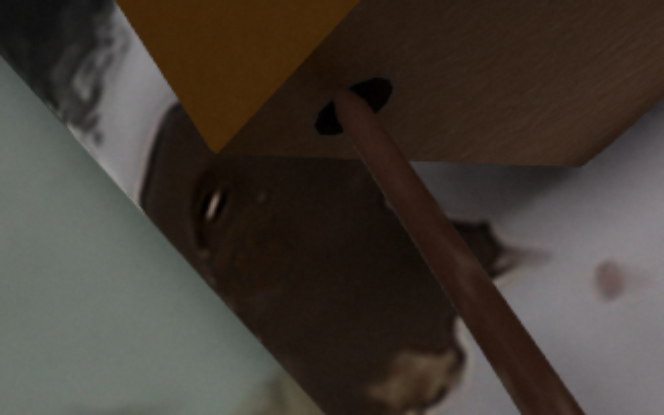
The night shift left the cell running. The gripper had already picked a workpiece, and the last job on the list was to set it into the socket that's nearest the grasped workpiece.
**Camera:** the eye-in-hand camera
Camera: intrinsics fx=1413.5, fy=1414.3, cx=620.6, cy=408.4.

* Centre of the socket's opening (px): (354, 107)
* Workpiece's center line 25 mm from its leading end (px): (490, 320)
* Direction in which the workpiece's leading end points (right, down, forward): [-0.55, -0.83, 0.07]
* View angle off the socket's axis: 66°

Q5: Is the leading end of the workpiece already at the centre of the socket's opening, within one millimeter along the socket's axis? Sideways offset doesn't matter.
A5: Yes
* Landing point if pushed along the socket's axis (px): (335, 86)
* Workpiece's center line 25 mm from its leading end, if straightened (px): (488, 316)

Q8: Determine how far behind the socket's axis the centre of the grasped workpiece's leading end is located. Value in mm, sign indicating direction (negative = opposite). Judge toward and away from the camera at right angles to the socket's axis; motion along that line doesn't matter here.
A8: -5.9

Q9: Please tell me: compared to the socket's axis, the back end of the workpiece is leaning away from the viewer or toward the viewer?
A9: Away
